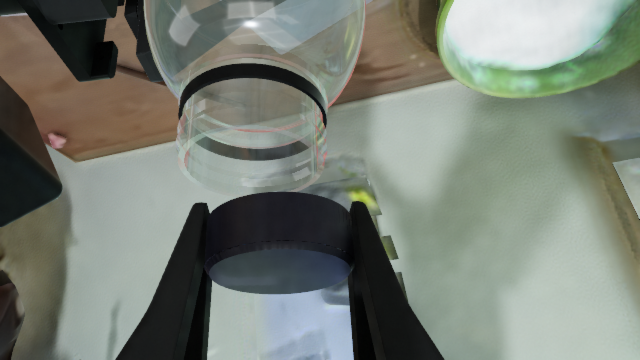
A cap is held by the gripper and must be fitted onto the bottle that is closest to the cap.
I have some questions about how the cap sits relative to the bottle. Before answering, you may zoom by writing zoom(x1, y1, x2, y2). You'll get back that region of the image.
zoom(110, 70, 400, 360)
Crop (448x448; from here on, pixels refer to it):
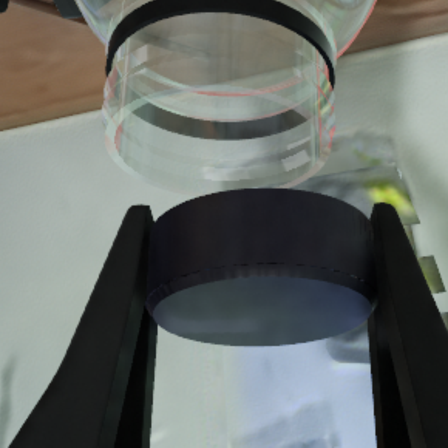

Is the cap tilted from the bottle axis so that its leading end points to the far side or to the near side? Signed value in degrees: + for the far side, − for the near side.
1

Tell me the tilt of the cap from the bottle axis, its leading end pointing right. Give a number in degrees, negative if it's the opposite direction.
-1

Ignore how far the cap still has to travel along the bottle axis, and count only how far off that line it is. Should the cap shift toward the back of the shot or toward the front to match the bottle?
Toward the front

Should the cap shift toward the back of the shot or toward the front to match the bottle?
Toward the front
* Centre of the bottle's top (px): (219, 149)
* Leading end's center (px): (262, 238)
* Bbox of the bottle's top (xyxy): [103, 85, 331, 198]
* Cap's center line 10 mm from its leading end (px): (263, 293)
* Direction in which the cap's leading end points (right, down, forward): [-0.05, -0.88, 0.48]
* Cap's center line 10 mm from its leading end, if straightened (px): (262, 293)
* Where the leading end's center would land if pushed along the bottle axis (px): (263, 190)
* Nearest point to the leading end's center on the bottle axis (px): (217, 201)
